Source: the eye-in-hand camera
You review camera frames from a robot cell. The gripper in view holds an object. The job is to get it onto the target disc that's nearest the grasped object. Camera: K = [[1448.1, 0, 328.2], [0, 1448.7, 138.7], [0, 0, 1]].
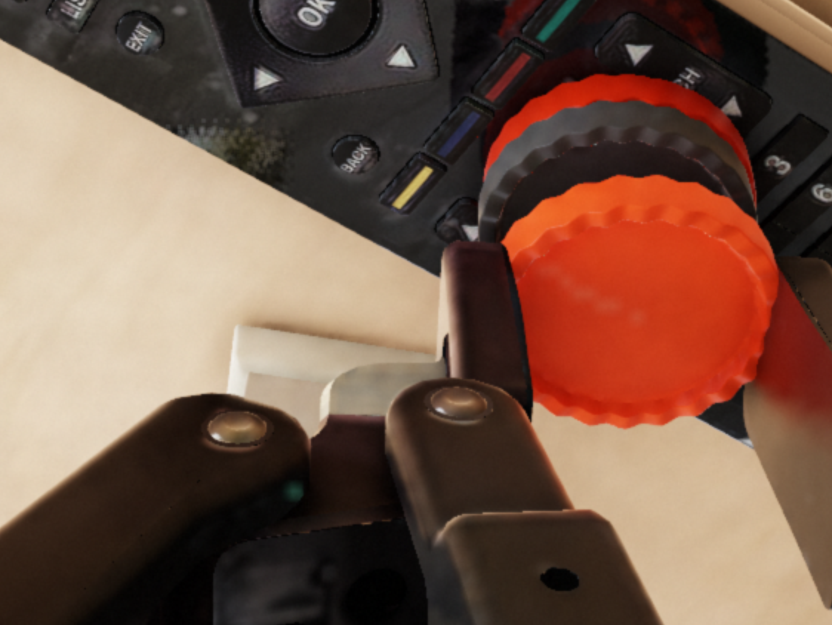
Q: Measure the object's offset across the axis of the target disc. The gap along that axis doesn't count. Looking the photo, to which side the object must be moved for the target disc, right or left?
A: Left
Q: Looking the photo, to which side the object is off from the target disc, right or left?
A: Right
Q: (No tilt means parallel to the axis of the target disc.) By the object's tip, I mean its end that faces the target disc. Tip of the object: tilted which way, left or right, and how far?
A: 3° to the left
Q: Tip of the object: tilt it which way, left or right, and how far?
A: 3° to the right
